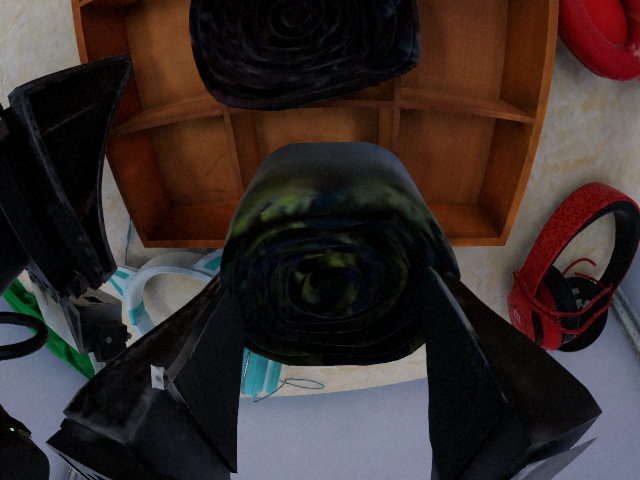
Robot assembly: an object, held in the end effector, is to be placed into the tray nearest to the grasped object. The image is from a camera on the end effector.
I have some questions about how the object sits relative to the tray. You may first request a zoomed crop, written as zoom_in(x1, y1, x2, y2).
zoom_in(160, 20, 520, 380)
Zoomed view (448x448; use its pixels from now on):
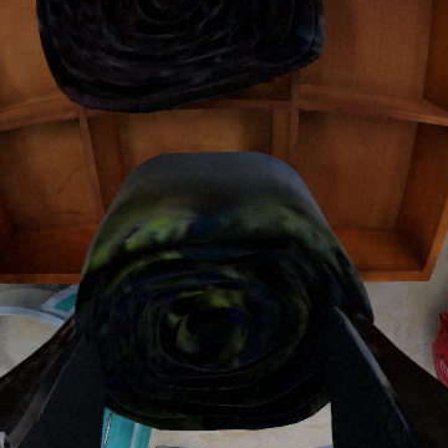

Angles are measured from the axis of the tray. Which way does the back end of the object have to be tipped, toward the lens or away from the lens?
Away from the lens

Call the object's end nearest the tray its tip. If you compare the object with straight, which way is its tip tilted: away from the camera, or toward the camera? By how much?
Away from the camera, 3 degrees

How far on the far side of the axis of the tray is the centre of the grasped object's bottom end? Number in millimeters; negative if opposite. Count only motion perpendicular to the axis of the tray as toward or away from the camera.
+11

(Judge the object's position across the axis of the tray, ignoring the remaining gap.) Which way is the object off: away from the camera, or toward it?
away

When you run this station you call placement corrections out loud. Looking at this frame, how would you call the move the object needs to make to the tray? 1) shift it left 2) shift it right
1

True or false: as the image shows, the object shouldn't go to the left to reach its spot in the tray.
False

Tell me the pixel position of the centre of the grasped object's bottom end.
(216, 244)

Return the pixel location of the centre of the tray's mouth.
(192, 200)

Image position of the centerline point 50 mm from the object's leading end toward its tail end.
(218, 329)

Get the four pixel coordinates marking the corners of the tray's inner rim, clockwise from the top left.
(86, 116), (290, 107), (277, 272), (118, 274)

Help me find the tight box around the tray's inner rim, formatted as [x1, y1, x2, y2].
[86, 107, 290, 274]

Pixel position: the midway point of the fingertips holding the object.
(215, 341)

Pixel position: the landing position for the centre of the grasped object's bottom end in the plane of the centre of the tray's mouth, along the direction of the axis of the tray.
(216, 222)

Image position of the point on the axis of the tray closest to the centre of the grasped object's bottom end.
(189, 220)
